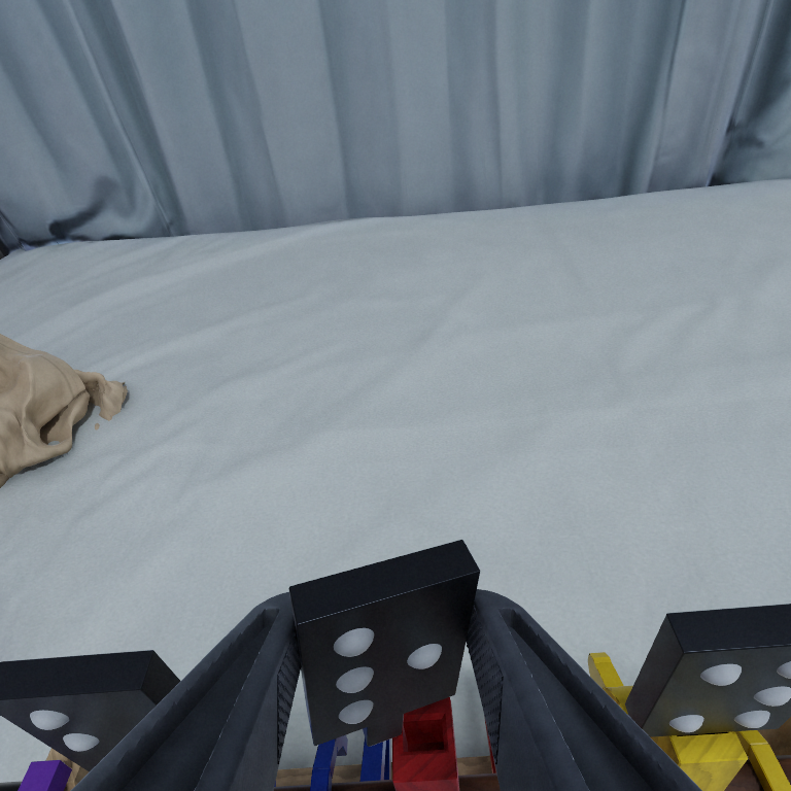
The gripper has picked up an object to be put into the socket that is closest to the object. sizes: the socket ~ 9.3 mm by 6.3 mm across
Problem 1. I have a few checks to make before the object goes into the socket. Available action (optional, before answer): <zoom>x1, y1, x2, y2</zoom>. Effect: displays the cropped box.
<zoom>300, 601, 490, 791</zoom>
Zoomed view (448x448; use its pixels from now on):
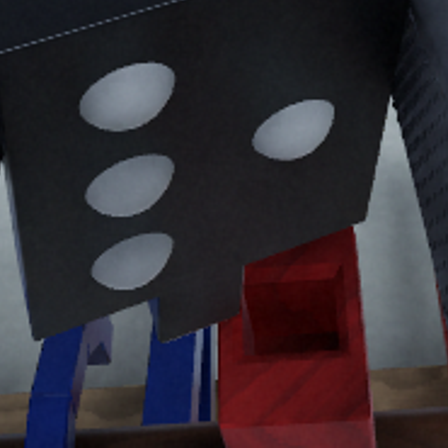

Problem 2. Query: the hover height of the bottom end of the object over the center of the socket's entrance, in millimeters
4.2

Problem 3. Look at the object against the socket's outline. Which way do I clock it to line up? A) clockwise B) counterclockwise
A

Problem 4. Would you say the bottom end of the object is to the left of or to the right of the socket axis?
left

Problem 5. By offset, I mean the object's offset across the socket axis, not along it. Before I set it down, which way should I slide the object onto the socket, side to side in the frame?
Right

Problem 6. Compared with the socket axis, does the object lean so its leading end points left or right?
left

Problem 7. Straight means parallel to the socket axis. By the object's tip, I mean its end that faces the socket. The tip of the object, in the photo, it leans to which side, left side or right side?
left

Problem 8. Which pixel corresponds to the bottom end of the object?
(192, 314)

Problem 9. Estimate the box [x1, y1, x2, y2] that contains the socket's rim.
[236, 269, 344, 357]

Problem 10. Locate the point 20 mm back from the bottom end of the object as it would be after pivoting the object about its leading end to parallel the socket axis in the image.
(162, 216)

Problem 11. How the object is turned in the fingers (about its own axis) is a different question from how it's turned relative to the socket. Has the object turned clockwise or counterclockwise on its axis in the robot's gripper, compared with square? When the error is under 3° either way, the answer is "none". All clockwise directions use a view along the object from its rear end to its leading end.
counterclockwise

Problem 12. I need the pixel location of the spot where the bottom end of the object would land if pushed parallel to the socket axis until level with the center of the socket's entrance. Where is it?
(197, 331)

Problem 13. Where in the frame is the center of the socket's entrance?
(288, 312)

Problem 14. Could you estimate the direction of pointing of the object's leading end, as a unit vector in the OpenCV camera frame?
[-0.03, 0.81, 0.58]

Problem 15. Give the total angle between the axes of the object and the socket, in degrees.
8
